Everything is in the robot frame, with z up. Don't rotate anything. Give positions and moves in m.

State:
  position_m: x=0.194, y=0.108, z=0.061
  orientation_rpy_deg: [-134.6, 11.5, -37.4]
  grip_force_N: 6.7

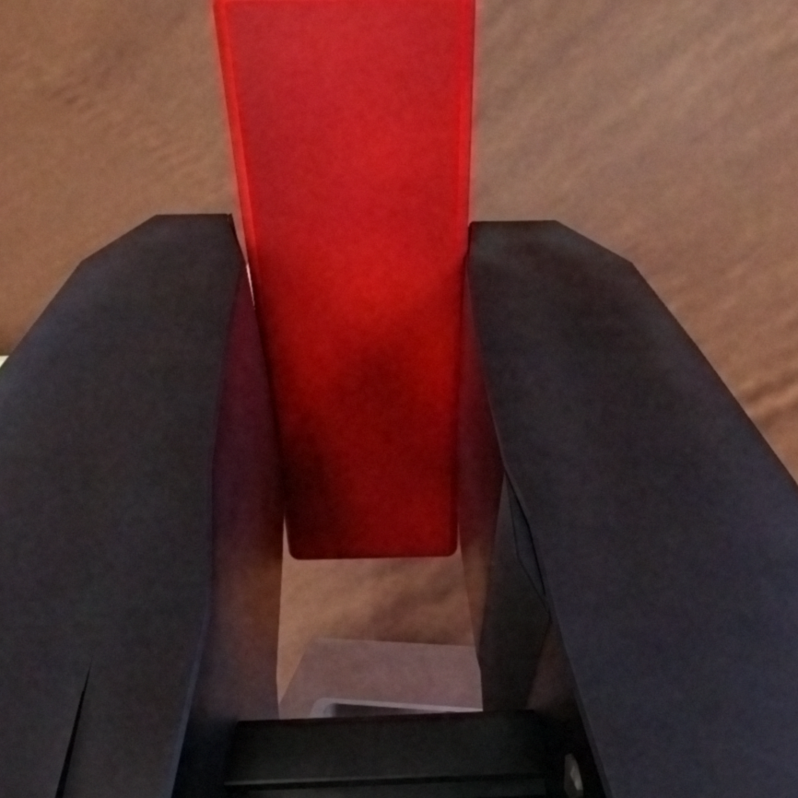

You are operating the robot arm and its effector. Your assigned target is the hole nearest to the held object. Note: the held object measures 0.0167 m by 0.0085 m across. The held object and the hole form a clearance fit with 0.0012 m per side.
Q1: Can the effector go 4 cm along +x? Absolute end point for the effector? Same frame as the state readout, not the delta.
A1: x=0.234, y=0.108, z=0.061
